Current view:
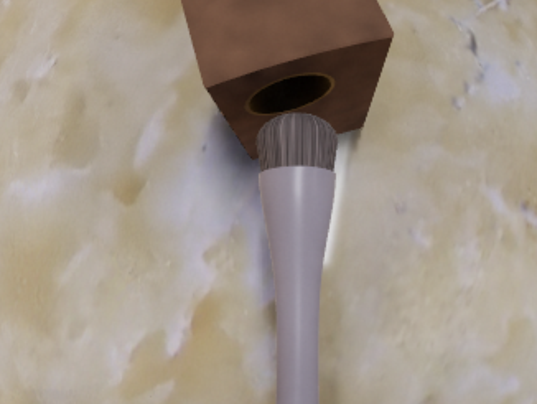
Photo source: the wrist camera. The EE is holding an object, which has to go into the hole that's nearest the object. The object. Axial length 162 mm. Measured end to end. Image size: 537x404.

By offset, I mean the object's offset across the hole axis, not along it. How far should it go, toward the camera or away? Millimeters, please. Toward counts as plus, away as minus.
-2.1 mm
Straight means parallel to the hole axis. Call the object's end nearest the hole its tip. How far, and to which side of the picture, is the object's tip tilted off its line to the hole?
16° to the right
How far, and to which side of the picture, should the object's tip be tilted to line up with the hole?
16° to the left
